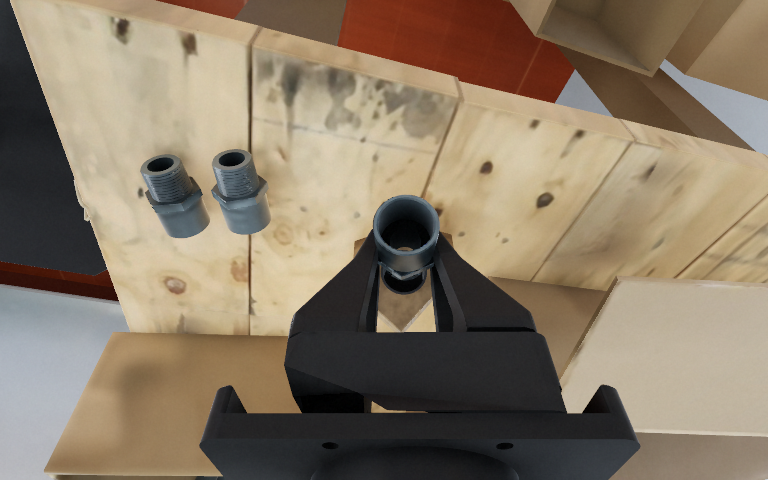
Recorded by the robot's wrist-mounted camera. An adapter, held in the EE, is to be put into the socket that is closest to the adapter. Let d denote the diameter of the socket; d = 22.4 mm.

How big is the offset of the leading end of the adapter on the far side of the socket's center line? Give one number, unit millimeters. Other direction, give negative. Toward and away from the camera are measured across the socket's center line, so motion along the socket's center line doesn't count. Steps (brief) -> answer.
Leading end at x=404, y=260, socket at x=403, y=271
Gap along the axis ≈ 29.2 mm
Pushed straight in, it lands at x=403, y=276
Its miss has a component of 4.9 px nearer to the camera
Scale that way ≈ 1.78 px/mm
Offset = 4.9 / 1.78 = 2.8 mm
=> -2.8
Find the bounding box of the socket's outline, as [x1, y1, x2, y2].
[383, 252, 424, 292]
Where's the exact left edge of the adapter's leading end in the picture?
x=383, y=258
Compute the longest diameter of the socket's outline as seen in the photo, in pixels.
42 px
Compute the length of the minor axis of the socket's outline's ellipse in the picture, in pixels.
40 px
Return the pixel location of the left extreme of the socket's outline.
x=383, y=270
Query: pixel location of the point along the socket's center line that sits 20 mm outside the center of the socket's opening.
x=404, y=260
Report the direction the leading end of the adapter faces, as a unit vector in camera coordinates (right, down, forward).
[0.03, 0.37, 0.93]
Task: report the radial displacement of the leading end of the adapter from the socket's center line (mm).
2.7 mm
